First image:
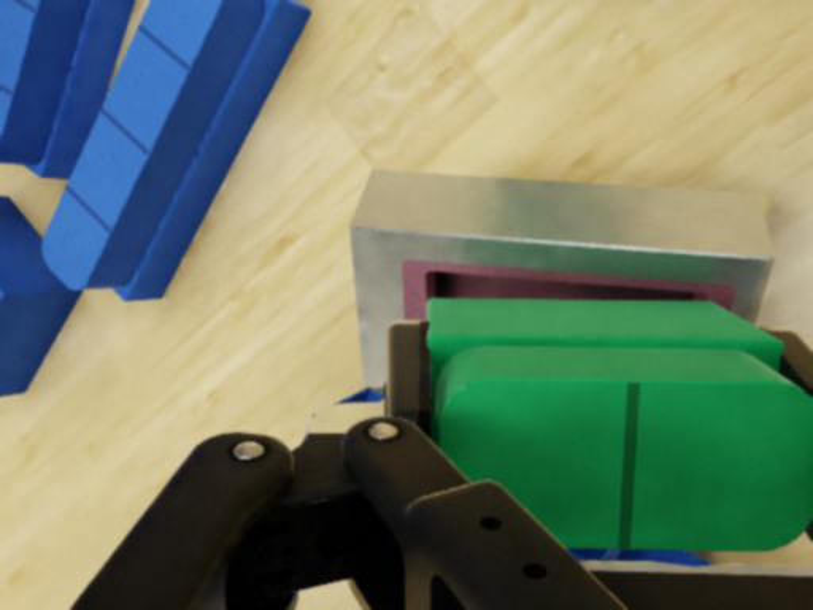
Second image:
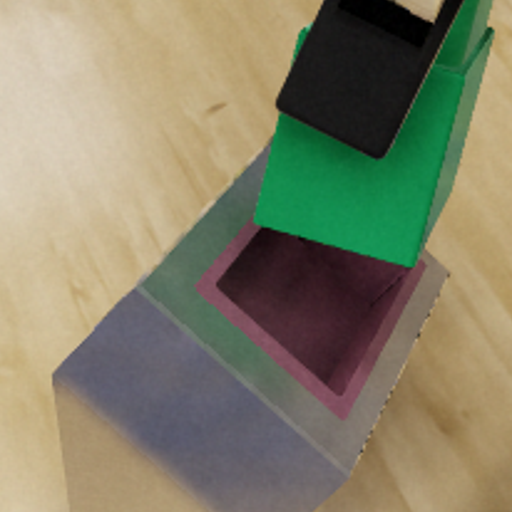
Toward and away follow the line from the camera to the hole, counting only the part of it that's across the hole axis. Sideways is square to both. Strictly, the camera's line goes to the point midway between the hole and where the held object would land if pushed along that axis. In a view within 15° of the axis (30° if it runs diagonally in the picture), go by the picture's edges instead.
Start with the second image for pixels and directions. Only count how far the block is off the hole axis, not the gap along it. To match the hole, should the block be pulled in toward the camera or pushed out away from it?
Pulled in
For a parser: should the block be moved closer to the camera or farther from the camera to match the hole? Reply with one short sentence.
It should be moved closer to the camera.
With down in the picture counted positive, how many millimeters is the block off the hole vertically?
-4.6 mm
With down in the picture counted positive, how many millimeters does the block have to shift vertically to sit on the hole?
4.6 mm
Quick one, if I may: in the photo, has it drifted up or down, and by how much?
Up, 4.6 mm
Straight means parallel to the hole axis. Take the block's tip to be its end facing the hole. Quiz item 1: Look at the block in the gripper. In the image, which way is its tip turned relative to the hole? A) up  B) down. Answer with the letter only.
B
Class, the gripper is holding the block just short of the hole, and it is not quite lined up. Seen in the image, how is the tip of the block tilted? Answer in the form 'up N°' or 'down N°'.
down 29°
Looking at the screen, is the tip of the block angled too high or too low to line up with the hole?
Too low
